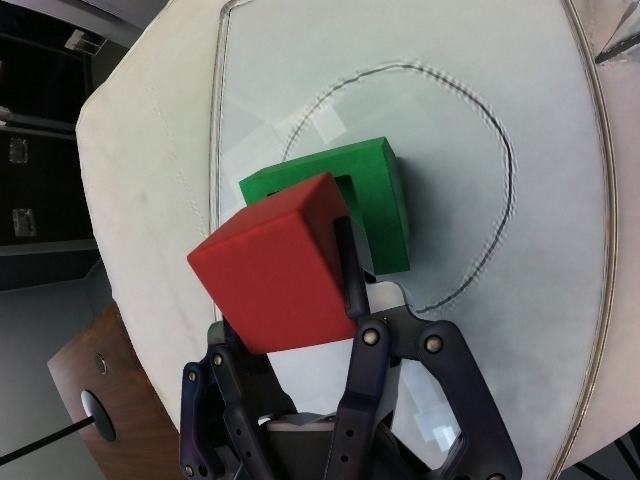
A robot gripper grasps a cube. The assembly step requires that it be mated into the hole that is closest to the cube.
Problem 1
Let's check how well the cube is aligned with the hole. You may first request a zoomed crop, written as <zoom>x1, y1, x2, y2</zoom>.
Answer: <zoom>210, 110, 430, 330</zoom>
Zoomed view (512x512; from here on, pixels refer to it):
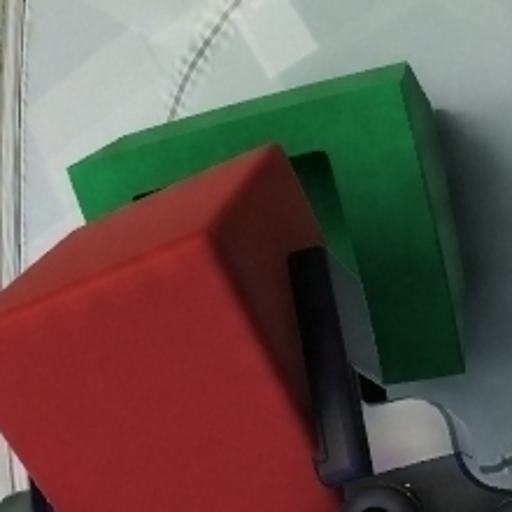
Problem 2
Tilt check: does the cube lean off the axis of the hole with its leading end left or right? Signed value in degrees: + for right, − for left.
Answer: -1
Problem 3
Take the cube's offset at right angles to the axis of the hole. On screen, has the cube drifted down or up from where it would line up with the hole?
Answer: Up
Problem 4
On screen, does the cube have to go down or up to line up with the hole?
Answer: Down
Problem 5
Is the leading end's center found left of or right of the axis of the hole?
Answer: Right
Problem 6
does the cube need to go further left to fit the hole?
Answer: yes
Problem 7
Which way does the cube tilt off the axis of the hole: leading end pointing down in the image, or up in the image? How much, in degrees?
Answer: Up, 1°
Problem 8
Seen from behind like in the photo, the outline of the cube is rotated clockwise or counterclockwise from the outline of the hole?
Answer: counterclockwise
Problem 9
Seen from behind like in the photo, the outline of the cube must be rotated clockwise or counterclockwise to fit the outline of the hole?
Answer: clockwise
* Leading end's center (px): [223, 293]
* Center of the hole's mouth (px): [253, 270]
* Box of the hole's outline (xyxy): [130, 148, 377, 372]
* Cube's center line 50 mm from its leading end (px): [139, 439]
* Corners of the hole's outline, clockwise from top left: [130, 196], [326, 148], [377, 345], [194, 372]
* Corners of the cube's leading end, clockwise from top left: [71, 229], [280, 137], [381, 360], [179, 418]
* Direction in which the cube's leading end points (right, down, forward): [0.21, -0.44, 0.87]
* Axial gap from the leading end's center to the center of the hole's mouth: 32.4 mm
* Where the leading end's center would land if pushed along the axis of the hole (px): [259, 239]
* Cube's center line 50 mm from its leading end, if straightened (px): [133, 434]
